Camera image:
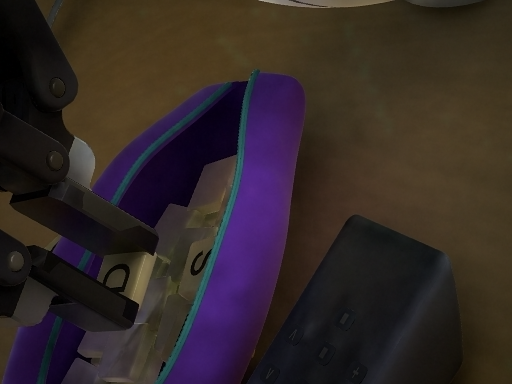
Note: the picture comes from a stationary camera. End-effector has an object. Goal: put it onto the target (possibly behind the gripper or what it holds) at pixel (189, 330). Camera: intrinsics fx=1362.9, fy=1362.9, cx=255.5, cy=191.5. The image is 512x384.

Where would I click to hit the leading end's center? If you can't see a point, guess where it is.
(128, 284)

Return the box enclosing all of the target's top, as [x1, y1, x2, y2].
[157, 300, 221, 359]

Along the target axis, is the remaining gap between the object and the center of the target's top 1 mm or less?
no

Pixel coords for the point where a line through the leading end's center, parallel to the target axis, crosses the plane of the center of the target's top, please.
(192, 329)

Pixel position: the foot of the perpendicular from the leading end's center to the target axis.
(124, 286)

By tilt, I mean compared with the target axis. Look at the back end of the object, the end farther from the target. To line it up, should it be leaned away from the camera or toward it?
Away

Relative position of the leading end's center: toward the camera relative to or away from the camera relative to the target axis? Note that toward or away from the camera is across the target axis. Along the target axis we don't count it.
toward

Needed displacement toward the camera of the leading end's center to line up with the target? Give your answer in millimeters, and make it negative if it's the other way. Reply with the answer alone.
-1.3

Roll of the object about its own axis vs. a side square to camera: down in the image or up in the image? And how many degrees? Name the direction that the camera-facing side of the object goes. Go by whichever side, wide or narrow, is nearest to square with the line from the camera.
up, 22 degrees

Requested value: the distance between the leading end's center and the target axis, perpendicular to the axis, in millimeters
1.6 mm
